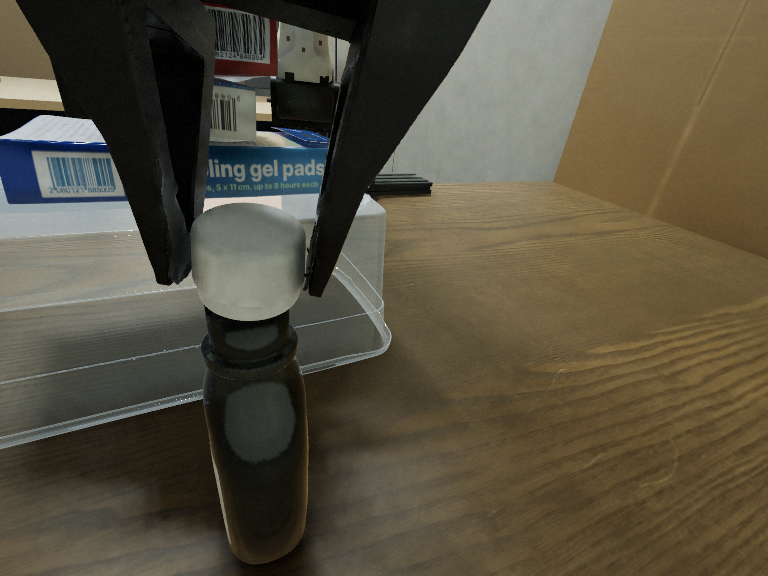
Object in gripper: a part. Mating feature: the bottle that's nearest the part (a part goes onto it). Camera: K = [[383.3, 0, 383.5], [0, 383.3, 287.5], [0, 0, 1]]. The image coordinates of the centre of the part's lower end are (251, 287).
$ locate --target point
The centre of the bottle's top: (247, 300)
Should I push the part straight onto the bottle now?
Not yet. Swing the part's top 3° left and 10° farther from the camera, pivoting on its leading end. Shift the part 1.1 mm left and 1.2 mm closer to the camera. Then slide it straight on.
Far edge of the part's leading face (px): (249, 259)
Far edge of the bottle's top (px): (246, 280)
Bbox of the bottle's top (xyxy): [204, 280, 289, 323]
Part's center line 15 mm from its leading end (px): (250, 246)
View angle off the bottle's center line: 58°
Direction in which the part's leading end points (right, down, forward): [-0.21, 0.77, 0.61]
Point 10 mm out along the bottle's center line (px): (245, 270)
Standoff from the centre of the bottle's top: 3.5 mm
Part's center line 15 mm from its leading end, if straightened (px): (247, 241)
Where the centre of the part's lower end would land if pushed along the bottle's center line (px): (251, 297)
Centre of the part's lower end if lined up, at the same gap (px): (247, 290)
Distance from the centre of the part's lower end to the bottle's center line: 1.7 mm
